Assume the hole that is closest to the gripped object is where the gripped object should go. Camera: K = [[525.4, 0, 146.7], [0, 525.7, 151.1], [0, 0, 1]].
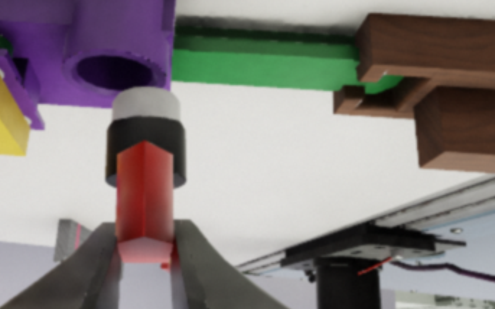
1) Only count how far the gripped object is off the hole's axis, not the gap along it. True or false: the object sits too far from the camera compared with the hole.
False
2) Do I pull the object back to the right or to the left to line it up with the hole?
left
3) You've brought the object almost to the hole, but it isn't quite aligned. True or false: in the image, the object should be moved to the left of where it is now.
True
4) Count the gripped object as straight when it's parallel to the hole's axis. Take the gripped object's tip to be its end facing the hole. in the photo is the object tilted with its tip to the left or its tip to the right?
left
